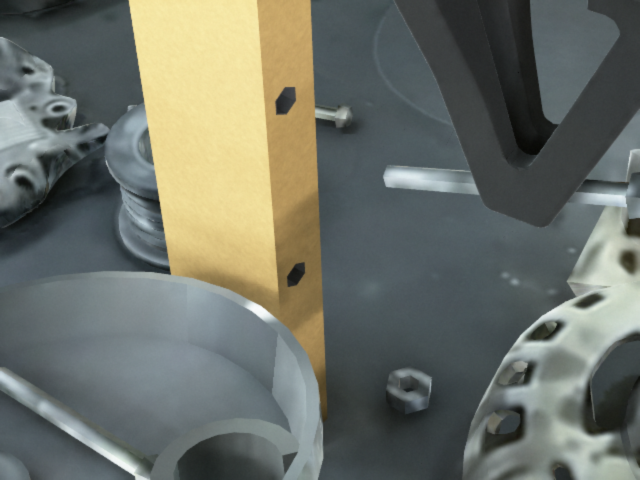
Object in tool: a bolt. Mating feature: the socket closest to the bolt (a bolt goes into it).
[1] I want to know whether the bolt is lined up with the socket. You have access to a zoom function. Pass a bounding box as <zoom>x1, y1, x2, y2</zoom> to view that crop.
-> <zoom>180, 0, 560, 380</zoom>
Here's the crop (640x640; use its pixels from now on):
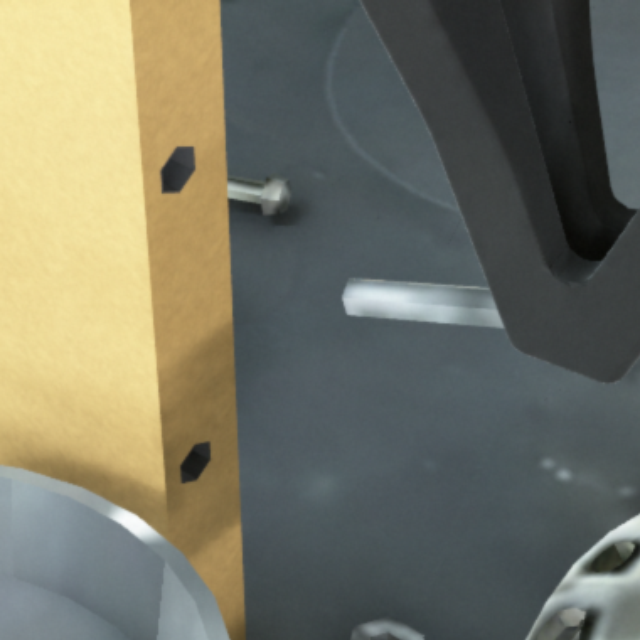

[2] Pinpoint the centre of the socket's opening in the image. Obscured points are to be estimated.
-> [178, 170]

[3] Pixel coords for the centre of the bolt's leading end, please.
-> [353, 296]

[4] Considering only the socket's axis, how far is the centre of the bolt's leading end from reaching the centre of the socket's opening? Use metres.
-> 0.0336 m

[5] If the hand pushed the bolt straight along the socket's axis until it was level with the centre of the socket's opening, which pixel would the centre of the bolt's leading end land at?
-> [162, 202]

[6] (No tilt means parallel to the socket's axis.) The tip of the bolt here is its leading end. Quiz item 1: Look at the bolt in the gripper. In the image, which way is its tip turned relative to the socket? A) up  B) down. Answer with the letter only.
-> B

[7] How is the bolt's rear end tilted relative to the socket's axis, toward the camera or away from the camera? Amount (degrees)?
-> 6 degrees toward

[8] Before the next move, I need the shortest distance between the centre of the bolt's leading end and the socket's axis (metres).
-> 0.0050
